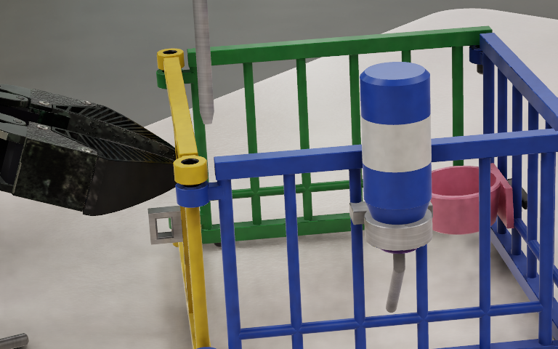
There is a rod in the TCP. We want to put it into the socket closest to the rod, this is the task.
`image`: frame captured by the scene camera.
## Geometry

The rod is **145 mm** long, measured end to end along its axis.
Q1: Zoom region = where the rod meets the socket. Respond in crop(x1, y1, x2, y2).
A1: crop(160, 40, 300, 180)
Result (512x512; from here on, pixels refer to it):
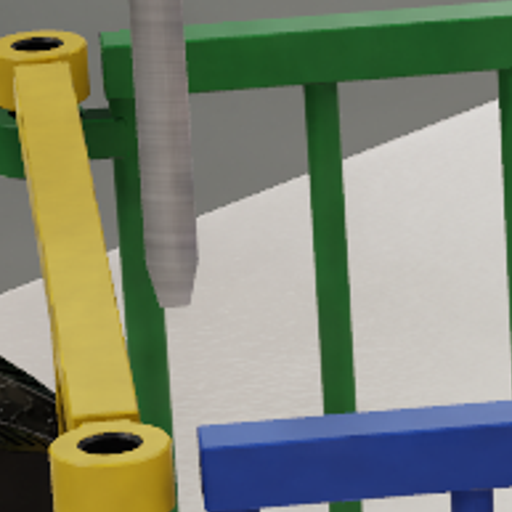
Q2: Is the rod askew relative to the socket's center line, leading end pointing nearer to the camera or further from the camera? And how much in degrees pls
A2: nearer, 12°
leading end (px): x=175, y=305
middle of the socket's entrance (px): x=110, y=443
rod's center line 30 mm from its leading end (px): x=157, y=41
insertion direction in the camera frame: [0.05, 0.93, 0.36]
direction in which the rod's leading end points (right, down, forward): [0.06, 0.99, 0.15]
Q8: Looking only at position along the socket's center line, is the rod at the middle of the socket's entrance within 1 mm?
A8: no
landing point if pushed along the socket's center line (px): x=184, y=437
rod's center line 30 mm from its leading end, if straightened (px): x=157, y=51
